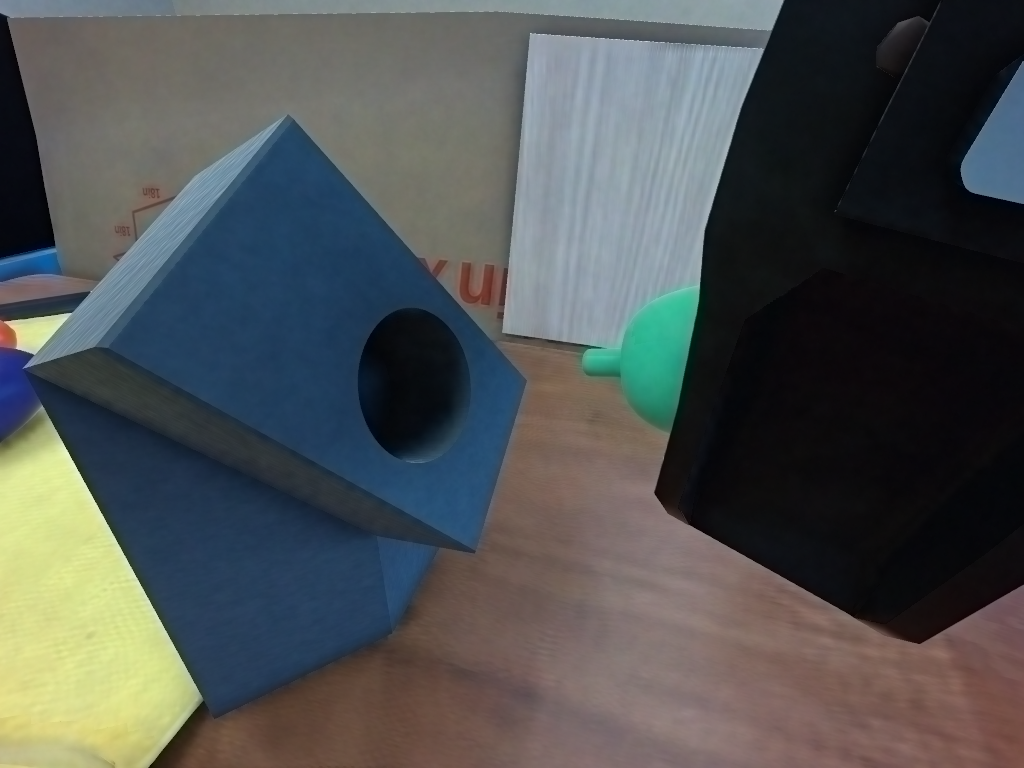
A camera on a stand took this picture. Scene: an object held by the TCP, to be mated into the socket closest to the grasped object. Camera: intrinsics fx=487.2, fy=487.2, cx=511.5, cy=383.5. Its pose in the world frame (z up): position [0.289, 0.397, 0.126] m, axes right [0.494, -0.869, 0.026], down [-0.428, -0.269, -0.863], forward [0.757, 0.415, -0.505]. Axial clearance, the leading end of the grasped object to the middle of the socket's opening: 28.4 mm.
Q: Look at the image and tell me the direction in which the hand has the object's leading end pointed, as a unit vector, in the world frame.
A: [-0.06, 0.97, -0.23]
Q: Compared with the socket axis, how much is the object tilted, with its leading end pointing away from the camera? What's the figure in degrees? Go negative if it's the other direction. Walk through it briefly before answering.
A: If it were straight, the object would be seen about 64° from end-on
It's seen about 70° from end-on
Its tail end leans 70 - 64 = 6° away from the camera, so its leading end points towards the camera
Answer: -6
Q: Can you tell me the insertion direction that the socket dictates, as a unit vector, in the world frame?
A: [0.00, 0.93, -0.36]
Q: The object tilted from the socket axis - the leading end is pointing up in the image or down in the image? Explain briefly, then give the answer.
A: Leading end at (585,362)
10 mm back along its center line: (649,363)
If it were straight, that would be at (647,356)
The difference has a component of 6.6 px down in the image
At about 6.85 px/mm, that's 6.6 / 6.85 = 1.0 mm
Its tail end leans asin(1.0 / 10) = 6° that way, so its leading end points up in the image
Answer: up
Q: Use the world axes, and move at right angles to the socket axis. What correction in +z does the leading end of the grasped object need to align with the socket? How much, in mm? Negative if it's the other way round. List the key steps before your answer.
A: Move down in the image ≈ 1.4 mm, along [-0.37, -0.33, -0.87]
Move away from the camera ≈ -7.6 mm, along [0.93, -0.13, -0.34]
z: 1.4 × -0.87 + -7.6 × -0.34 = 1.4 mm
Answer: 1.4
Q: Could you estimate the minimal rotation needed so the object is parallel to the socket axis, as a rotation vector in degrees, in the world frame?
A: [-7, -1, -3]
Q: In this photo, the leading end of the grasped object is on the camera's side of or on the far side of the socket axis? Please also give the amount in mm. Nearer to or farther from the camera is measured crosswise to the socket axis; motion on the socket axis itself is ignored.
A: far side, 7.6 mm
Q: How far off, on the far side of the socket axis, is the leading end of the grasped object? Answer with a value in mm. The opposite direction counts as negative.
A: 7.6
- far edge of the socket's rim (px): (470,380)
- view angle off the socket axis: 45°
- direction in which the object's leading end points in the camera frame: [-0.88, -0.03, 0.47]
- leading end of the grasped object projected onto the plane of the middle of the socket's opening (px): (449,375)
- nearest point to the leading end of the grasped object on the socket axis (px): (562,373)
